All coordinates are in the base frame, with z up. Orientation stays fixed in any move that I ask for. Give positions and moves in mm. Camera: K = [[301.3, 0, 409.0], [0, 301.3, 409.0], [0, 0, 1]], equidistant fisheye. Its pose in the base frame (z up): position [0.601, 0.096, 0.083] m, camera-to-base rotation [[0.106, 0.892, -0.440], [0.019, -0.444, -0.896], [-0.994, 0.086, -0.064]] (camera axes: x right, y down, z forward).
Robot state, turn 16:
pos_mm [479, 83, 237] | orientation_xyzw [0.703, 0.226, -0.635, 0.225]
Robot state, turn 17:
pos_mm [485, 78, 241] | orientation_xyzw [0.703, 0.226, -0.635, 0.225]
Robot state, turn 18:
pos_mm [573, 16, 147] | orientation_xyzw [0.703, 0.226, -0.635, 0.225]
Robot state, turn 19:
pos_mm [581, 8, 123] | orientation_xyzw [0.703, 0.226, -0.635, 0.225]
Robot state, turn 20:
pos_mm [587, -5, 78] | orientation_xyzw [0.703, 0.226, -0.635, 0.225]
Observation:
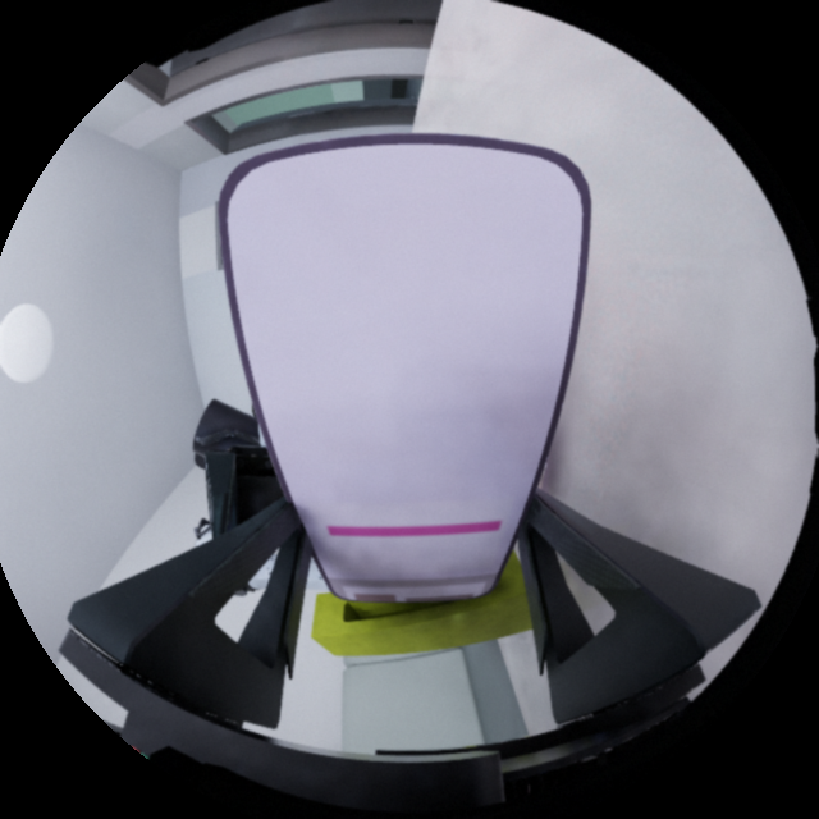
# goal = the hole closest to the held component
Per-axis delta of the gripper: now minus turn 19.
[6, -13, -45]

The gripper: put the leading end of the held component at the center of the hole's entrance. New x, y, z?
[591, -12, 76]
